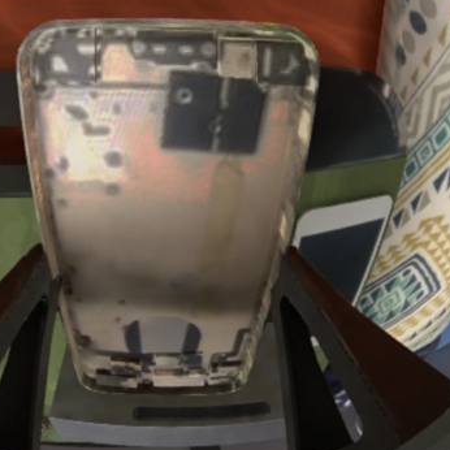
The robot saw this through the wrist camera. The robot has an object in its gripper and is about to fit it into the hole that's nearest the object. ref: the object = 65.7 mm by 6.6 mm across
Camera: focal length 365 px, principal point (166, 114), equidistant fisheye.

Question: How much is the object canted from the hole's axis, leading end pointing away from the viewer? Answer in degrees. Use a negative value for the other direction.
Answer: 1

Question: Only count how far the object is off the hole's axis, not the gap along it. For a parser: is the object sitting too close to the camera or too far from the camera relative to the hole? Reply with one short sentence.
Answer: It is too close to the camera.

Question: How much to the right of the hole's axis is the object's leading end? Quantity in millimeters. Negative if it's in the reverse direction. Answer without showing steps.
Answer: -18.5
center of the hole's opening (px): (202, 413)
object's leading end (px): (162, 390)
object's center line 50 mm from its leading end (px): (163, 319)
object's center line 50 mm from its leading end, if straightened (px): (162, 317)
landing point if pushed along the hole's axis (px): (162, 419)
